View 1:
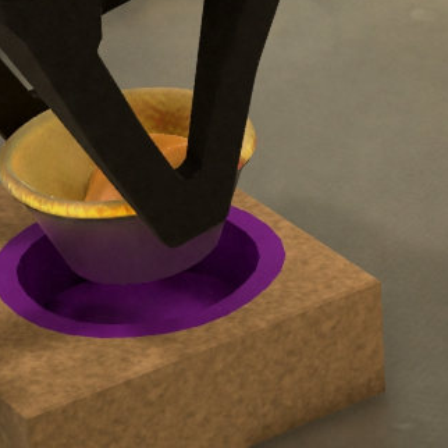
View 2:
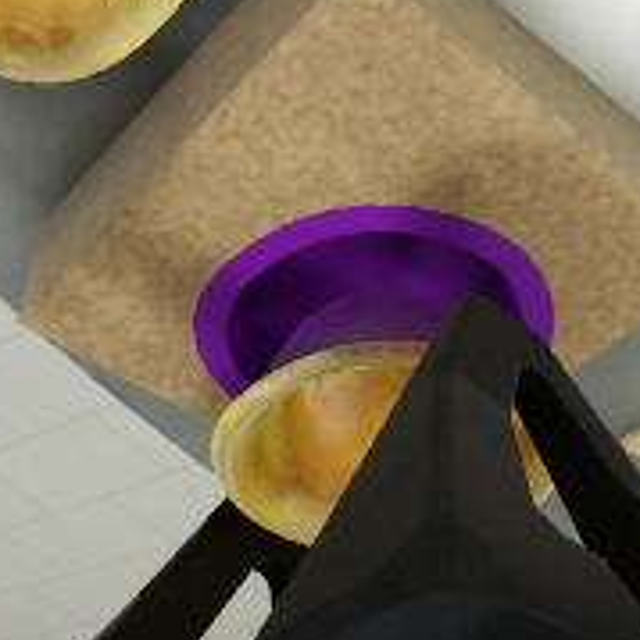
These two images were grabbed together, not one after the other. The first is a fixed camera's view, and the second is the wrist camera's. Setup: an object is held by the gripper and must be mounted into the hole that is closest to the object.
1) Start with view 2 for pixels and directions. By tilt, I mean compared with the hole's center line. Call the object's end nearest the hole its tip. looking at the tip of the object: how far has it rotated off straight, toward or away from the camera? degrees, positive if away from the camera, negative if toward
+5.1°
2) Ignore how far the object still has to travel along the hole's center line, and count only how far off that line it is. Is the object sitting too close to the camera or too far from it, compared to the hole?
Too far
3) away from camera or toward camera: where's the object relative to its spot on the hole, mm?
away from camera, 1 mm
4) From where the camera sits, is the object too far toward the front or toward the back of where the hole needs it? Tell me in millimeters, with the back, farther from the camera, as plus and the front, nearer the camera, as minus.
+1 mm
